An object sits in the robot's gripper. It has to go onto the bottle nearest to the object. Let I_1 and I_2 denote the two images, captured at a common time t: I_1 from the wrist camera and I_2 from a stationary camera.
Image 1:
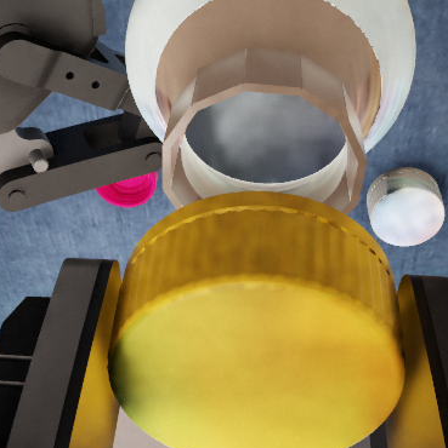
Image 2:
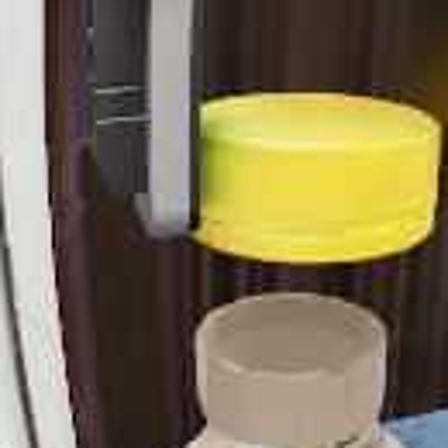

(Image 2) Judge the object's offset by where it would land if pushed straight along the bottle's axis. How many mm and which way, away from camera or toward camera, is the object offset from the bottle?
6.1 mm toward the camera.
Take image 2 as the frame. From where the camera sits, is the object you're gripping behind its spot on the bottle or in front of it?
In front
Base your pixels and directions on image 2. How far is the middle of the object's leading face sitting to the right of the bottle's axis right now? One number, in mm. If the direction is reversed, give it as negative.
+2.1
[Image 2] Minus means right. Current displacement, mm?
-2.1 mm
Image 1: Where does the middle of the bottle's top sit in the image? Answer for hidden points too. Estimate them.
(263, 174)
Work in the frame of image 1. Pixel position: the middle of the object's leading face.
(258, 299)
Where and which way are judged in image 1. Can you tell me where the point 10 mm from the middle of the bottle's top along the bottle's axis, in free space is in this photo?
(262, 211)
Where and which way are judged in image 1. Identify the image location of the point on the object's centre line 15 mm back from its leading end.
(256, 380)
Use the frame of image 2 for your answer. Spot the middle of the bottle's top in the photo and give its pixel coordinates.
(291, 331)
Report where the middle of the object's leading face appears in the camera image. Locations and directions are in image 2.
(307, 218)
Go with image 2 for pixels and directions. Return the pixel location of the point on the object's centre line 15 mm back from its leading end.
(311, 125)
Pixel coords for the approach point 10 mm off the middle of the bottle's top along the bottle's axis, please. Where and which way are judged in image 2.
(292, 278)
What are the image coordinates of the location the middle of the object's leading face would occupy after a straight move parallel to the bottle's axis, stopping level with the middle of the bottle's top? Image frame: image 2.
(303, 347)
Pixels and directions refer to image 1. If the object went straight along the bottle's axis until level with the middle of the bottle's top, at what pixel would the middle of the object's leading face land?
(260, 205)
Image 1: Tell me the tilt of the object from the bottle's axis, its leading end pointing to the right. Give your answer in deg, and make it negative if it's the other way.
0
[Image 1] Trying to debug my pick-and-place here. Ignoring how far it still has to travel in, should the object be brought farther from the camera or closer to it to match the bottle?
Closer
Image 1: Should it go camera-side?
Yes.
